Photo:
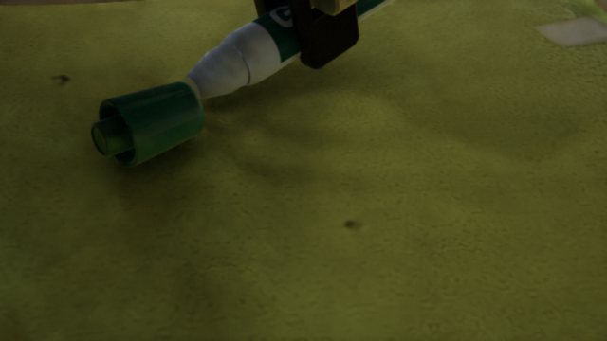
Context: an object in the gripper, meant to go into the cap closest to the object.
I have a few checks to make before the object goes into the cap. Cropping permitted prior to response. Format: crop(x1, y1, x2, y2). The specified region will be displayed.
crop(90, 0, 310, 220)
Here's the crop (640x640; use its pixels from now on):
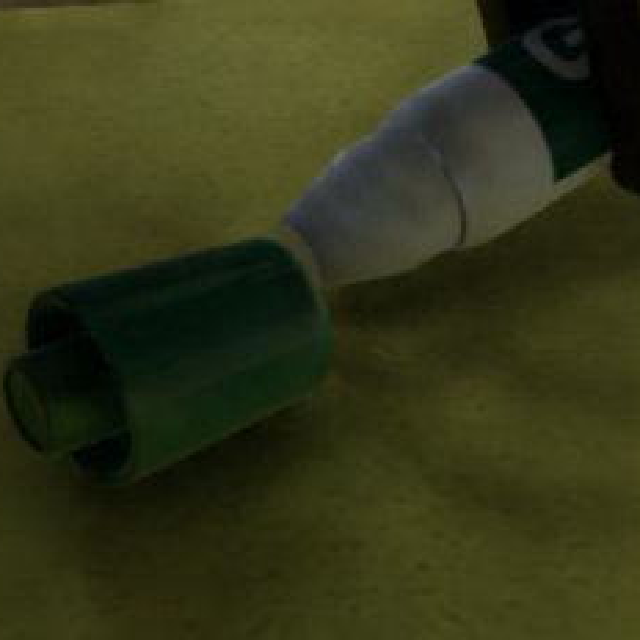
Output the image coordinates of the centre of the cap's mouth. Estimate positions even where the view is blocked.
(286, 314)
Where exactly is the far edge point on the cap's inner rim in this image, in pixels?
(252, 325)
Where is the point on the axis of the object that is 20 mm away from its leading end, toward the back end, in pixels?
(446, 171)
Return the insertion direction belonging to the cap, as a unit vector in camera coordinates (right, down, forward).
[-0.73, 0.36, -0.58]
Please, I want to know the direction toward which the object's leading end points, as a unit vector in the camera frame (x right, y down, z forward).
[-0.74, 0.52, -0.43]
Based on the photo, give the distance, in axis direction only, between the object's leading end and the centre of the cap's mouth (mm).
9
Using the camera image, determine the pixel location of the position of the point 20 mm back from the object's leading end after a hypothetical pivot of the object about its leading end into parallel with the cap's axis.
(447, 204)
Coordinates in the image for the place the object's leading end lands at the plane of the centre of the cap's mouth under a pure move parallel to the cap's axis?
(227, 280)
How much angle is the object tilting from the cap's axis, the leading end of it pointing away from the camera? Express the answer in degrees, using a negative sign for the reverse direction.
+8
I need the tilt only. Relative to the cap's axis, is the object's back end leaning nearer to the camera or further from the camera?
nearer
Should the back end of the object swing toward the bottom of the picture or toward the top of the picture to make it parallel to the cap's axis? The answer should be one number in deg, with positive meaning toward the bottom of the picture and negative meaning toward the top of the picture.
+10
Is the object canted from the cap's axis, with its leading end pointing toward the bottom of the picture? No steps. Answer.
yes
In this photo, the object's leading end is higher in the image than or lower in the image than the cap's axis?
higher
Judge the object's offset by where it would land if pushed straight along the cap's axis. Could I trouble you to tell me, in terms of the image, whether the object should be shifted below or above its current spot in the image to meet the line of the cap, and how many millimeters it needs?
Below, 5 mm
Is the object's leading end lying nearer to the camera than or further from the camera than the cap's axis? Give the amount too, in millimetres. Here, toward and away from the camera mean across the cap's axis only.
9 mm further
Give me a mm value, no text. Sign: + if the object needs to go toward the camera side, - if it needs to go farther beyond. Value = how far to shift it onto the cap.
9
